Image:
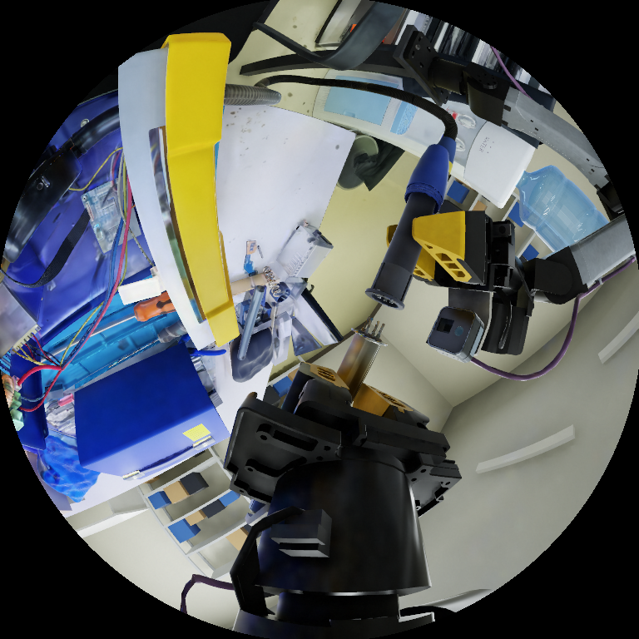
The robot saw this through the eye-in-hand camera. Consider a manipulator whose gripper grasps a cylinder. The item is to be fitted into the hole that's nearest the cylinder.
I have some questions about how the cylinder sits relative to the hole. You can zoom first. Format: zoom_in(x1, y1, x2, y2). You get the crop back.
zoom_in(330, 260, 470, 400)
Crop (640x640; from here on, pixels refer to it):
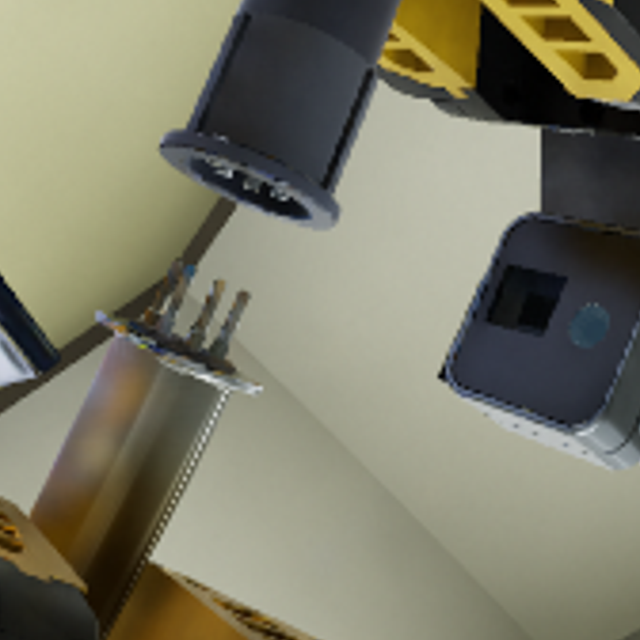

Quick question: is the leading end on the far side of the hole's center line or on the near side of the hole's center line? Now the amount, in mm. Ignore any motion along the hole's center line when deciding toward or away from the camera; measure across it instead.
Can't tell exactly from this view: somewhere between 1 mm to the near side and 12 mm to the far side. A closer look or another angle would help.

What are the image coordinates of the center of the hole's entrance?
x=246, y=188

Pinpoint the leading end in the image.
x=214, y=275

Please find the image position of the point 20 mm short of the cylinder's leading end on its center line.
x=160, y=391

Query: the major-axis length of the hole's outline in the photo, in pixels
138 px

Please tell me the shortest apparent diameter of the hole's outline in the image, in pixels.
26 px

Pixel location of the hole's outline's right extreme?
x=309, y=217

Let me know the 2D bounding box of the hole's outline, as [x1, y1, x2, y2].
[183, 157, 309, 218]

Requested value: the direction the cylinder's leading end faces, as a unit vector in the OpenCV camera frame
[0.41, -0.91, -0.09]

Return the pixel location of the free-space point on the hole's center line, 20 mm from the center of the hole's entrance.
x=192, y=307

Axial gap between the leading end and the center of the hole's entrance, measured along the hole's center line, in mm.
14 mm

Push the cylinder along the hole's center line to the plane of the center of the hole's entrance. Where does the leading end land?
x=250, y=196
